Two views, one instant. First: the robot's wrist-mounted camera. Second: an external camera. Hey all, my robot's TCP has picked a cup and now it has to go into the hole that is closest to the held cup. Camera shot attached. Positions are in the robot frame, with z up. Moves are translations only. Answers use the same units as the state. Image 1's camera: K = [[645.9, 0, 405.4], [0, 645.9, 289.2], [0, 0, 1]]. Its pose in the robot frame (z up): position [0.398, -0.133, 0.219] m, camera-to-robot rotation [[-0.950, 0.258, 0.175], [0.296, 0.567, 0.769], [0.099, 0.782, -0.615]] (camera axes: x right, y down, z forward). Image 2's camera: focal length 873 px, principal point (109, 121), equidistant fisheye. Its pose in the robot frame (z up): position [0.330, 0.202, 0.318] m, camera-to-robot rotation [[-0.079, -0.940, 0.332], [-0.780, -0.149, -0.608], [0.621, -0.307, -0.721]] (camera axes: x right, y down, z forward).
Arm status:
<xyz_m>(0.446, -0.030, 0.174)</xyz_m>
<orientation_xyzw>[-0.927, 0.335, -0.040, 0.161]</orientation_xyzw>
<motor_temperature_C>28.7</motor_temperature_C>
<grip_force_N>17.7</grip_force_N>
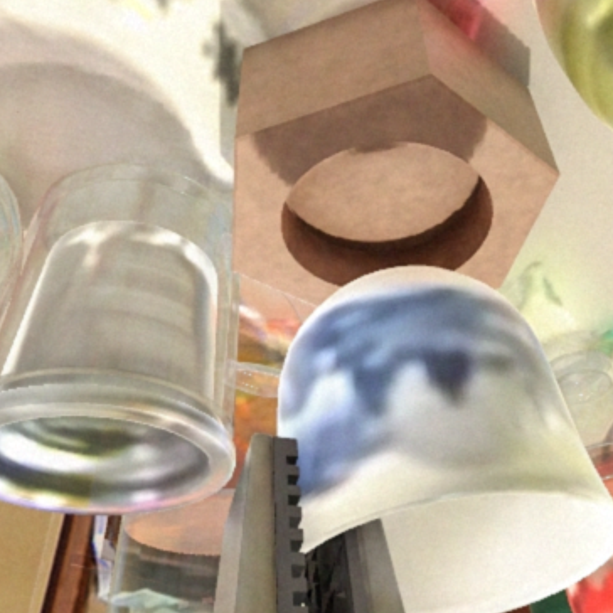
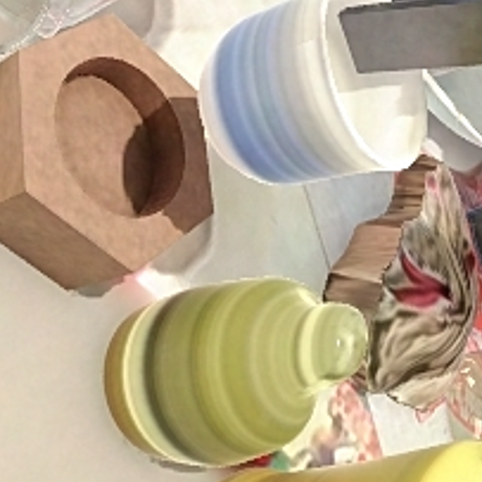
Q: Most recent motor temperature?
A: 28.7 C
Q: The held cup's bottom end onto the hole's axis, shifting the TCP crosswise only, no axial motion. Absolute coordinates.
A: (0.450, -0.017, 0.174)
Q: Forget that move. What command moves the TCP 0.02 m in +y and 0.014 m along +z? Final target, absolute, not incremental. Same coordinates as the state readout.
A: (0.446, -0.010, 0.188)
